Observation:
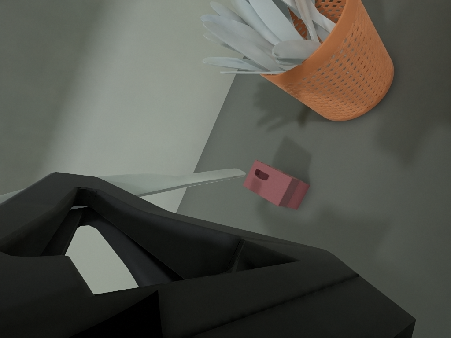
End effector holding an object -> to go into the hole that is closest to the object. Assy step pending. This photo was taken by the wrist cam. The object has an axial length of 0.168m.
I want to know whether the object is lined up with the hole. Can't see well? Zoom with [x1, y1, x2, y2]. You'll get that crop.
[210, 130, 310, 230]
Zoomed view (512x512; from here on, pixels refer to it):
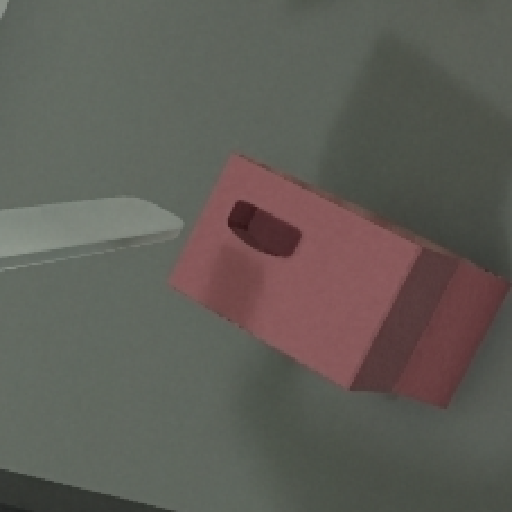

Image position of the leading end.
[160, 215]

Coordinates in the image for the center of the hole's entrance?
[262, 231]

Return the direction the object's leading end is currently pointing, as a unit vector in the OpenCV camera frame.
[0.40, -0.04, 0.91]

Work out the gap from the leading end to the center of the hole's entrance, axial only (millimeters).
54.8

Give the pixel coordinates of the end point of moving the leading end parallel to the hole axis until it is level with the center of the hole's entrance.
[288, 250]

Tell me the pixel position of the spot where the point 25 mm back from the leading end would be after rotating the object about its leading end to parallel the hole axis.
[80, 193]

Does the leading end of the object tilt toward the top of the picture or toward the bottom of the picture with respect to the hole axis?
up

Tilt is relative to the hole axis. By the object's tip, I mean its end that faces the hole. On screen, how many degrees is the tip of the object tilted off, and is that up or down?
8°, up

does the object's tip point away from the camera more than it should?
yes

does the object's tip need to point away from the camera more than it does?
no

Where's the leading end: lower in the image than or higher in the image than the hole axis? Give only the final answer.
lower

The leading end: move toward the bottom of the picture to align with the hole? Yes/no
no

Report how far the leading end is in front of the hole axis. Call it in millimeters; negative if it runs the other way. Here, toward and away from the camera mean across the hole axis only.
6.6

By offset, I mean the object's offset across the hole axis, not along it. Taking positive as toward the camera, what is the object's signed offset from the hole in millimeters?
+6.6 mm

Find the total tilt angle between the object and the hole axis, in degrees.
13
